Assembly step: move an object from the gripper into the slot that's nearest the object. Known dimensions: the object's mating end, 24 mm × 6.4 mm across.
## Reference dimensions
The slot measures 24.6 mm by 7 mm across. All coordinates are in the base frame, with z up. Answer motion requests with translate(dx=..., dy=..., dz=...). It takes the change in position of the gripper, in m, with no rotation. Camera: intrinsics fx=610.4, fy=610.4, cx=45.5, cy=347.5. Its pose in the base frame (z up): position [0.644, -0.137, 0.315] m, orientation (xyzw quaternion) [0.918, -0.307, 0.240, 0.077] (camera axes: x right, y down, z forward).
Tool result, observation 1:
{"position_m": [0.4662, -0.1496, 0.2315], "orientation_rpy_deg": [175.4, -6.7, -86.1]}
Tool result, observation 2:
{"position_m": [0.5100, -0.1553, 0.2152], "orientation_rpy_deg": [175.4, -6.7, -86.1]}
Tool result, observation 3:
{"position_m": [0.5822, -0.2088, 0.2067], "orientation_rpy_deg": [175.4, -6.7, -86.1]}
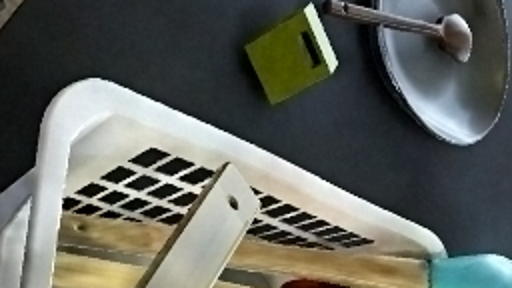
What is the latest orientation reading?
[175.4, -6.7, -86.1]
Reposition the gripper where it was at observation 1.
translate(dx=-0.1160, dy=0.0592, dz=0.0248)
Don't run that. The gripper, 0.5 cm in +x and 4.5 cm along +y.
translate(dx=0.0050, dy=0.0450, dz=0.0000)
